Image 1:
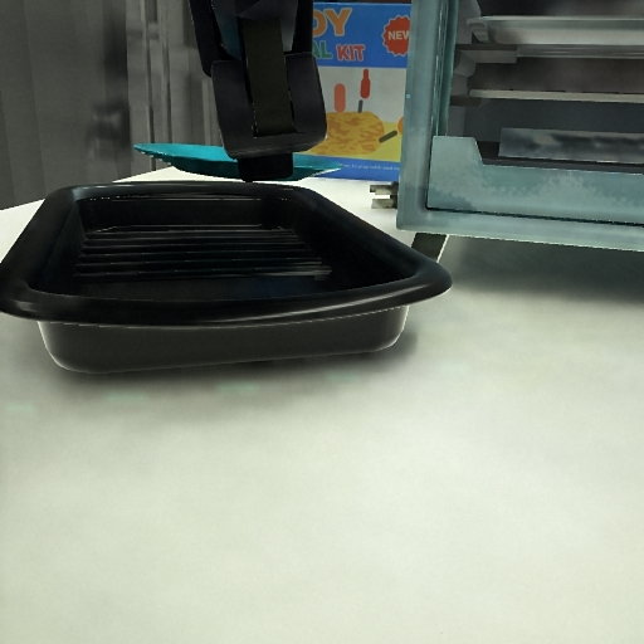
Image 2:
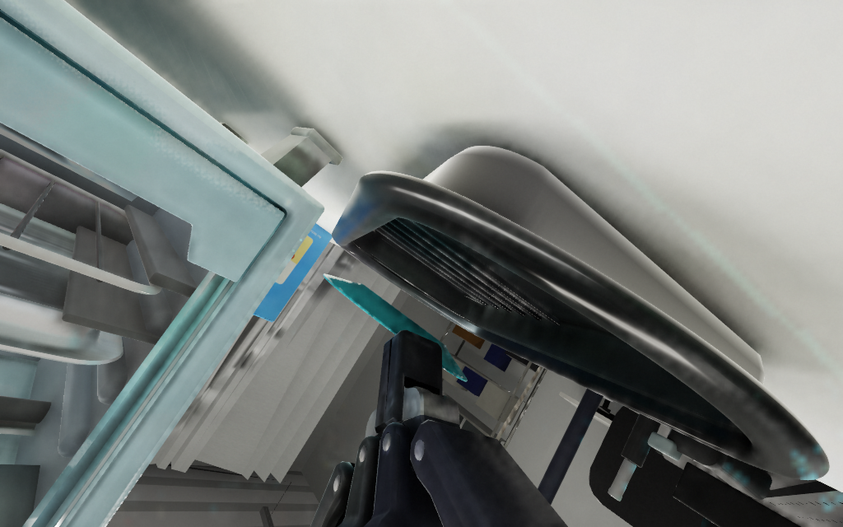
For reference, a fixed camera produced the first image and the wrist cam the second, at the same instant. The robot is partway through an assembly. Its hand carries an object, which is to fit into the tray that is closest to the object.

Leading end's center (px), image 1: (239, 173)
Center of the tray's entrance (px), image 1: (208, 220)
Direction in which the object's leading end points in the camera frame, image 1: [-0.10, 0.95, 0.30]
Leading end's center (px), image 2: (403, 314)
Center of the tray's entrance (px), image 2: (457, 307)
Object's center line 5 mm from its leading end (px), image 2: (398, 321)
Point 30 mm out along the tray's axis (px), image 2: (428, 356)
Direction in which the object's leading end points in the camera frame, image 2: [0.59, -0.79, 0.15]
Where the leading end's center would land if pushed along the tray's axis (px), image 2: (420, 287)
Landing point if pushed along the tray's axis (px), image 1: (240, 211)
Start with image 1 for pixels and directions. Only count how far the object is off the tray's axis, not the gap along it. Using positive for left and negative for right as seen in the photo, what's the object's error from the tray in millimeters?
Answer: -14.9 mm
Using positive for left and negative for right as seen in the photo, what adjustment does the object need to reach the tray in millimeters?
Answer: +14.9 mm
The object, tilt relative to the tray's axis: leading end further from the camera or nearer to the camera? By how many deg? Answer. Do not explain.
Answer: 2° nearer
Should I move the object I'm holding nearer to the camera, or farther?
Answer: I should move it nearer.
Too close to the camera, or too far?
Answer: Too far.
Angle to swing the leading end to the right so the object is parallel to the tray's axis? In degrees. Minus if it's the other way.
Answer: +4
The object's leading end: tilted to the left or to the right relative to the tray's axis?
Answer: Left
